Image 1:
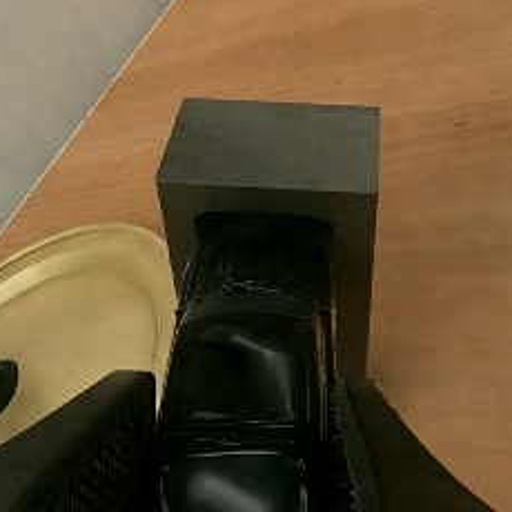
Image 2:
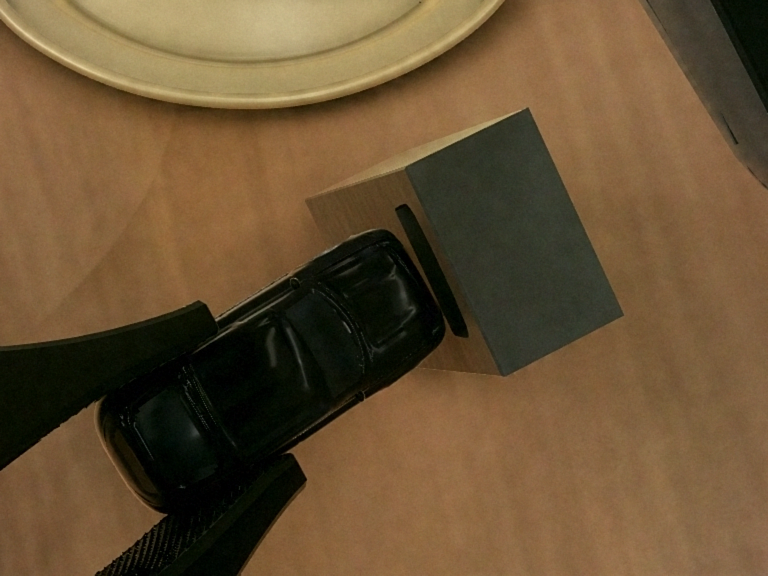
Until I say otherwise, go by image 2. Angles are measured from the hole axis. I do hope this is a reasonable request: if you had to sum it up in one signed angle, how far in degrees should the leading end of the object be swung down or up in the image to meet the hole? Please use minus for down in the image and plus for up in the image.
-5°
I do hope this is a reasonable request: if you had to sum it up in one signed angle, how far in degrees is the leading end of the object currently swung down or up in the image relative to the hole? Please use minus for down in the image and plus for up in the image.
+5°
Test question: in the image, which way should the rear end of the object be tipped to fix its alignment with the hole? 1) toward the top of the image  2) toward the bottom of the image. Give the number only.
1
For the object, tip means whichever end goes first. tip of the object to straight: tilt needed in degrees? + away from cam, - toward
-4°
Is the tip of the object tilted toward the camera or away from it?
away
